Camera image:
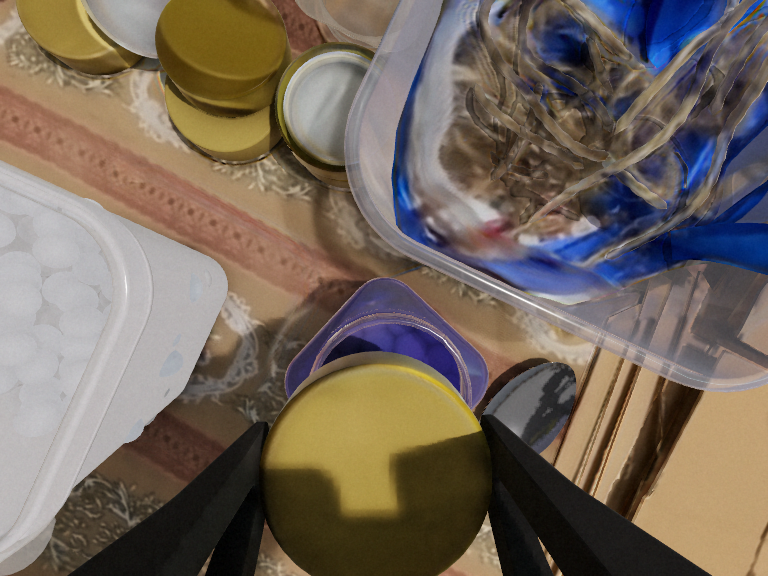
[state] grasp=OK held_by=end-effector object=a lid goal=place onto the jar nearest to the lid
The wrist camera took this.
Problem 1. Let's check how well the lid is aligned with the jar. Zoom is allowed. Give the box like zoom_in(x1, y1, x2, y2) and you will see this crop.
zoom_in(200, 156, 620, 576)
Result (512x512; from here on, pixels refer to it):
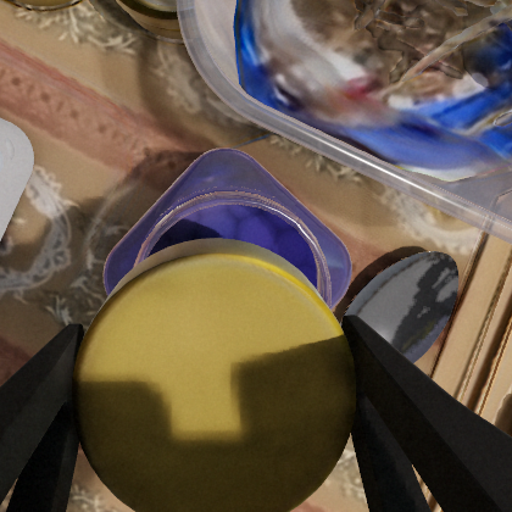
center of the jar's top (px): [231, 297]
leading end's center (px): [214, 361]
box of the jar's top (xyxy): [131, 197, 331, 396]
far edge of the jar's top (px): [238, 397]
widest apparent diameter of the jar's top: 202 px
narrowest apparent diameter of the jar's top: 195 px
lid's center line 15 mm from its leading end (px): [215, 396]
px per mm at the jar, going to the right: 3.9
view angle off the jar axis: 17.7°
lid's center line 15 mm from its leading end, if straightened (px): [215, 394]
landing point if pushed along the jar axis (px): [214, 337]
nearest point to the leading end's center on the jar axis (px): [234, 316]
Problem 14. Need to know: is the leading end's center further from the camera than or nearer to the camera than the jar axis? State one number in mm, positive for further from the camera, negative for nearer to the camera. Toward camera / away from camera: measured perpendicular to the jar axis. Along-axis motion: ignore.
10
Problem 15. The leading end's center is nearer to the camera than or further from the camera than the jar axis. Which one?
further
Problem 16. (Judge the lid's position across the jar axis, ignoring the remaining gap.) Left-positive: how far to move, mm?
-5 mm
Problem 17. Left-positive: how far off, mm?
5 mm
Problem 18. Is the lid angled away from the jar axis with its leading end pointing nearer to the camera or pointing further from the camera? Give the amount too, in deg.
nearer, 0.9°
